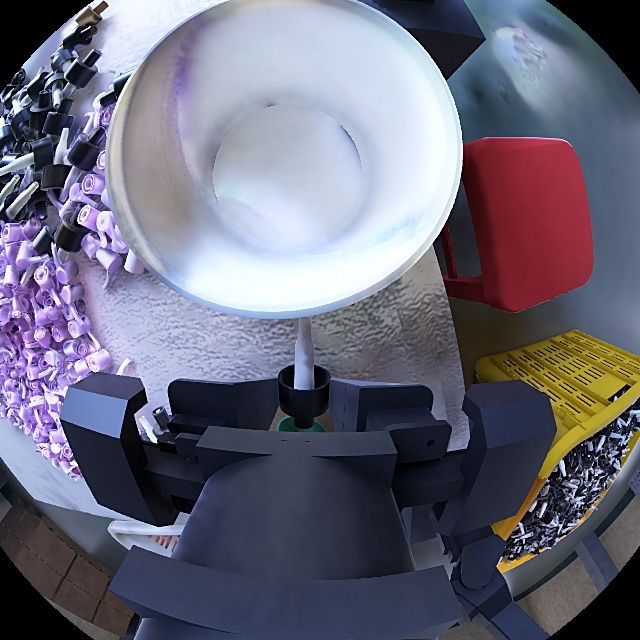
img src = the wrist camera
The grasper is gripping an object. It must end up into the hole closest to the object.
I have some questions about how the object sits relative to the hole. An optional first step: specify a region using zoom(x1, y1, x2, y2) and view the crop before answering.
zoom(210, 270, 440, 500)
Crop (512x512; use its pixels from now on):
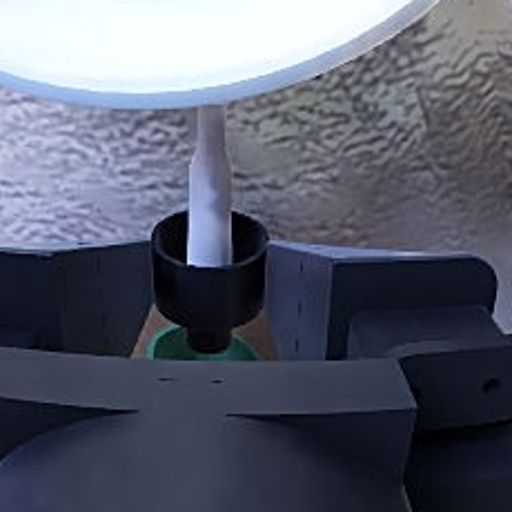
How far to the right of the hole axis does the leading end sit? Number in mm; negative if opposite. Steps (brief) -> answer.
Leading end at [209, 339], hole at [206, 360]
Gap along the axis ≈ 10.1 mm
Pushed straight in, it lands at [201, 363]
Its miss has a component of 3.6 px to the left
Scale that way ≈ 3.36 px/mm
Offset = 3.6 / 3.36 = 1.1 mm
=> -1.1
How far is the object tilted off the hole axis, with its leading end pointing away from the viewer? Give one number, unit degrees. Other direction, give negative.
3
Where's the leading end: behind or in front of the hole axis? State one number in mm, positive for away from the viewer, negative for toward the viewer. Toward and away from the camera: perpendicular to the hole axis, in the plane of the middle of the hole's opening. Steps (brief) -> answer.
Leading end at [209, 339], hole at [206, 360]
Gap along the axis ≈ 10.1 mm
Pushed straight in, it lands at [201, 363]
Its miss has a component of 4.6 px toward the viewer
Scale that way ≈ 2.15 px/mm
Offset = 4.6 / 2.15 = 2.1 mm
=> -2.1
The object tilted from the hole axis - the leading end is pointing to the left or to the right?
Right
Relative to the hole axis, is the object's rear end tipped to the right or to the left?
Left
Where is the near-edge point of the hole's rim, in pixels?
[196, 396]
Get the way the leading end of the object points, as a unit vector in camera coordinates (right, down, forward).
[-0.04, 0.94, 0.33]
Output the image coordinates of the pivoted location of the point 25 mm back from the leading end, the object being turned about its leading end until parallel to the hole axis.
[229, 269]
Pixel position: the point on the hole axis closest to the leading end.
[213, 335]
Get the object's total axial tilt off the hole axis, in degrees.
12
